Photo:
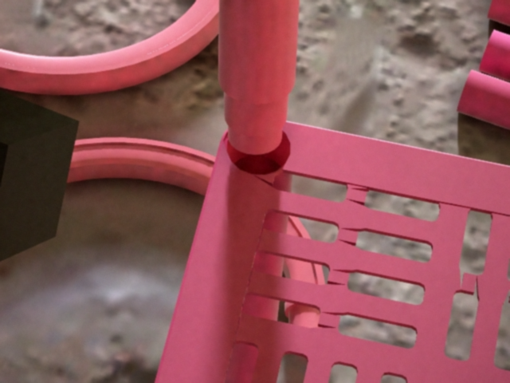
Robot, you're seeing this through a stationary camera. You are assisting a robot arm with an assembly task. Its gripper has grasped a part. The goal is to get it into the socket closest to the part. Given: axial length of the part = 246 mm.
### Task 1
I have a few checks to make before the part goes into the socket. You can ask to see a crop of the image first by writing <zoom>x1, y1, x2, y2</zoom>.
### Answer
<zoom>140, 0, 380, 240</zoom>
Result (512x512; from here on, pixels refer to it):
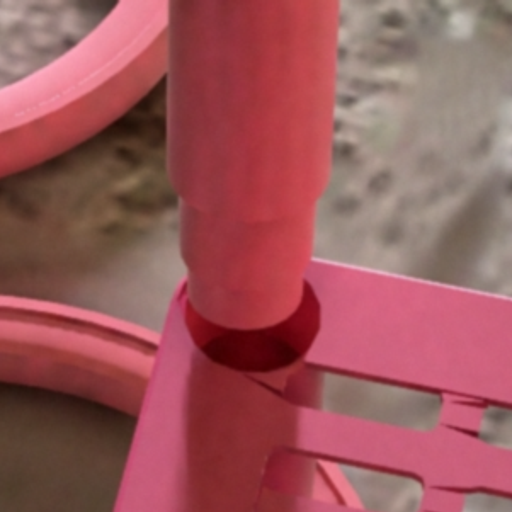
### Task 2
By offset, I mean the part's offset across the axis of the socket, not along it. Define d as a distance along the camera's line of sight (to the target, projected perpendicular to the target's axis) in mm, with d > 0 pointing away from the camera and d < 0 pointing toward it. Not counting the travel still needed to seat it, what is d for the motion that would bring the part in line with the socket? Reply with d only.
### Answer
-1
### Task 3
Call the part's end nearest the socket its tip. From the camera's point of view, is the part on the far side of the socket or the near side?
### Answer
The far side
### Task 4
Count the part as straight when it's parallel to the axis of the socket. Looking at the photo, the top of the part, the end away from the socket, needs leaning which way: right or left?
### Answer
right
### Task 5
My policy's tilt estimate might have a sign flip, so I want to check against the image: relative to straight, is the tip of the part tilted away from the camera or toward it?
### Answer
The tip is tilted toward the camera.
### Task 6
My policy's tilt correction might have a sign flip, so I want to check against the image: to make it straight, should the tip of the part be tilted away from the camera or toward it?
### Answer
The tip should be tilted away from the camera.
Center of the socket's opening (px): (252, 315)
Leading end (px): (244, 290)
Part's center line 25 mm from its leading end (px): (248, 166)
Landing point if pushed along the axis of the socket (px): (243, 309)
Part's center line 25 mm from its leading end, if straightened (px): (250, 200)
